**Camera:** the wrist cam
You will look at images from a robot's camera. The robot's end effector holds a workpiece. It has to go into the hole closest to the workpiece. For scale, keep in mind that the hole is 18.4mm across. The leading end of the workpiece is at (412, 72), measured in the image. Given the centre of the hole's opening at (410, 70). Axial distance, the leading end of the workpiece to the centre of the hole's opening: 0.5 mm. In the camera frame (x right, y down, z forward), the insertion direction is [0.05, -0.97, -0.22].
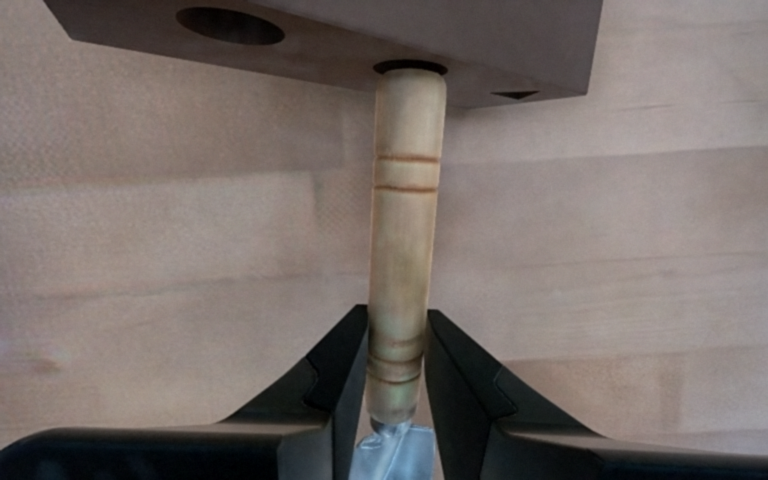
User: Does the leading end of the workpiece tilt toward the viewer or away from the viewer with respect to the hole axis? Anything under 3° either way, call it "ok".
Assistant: ok

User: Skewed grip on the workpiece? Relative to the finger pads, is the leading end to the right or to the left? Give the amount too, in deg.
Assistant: 1° left

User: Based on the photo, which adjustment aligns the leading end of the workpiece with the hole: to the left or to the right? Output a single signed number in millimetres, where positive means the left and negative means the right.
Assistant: +1

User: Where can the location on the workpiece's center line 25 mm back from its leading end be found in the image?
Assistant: (406, 176)

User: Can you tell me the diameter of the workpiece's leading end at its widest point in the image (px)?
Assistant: 63

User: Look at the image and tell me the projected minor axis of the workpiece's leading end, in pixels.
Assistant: 14

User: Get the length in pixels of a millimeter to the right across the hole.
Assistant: 4.1

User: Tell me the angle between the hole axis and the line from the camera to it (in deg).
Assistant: 77

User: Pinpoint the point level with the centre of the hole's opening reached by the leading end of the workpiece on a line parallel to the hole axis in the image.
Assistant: (412, 70)

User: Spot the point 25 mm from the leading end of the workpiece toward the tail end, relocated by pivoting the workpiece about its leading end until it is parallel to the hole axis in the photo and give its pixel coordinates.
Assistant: (405, 176)
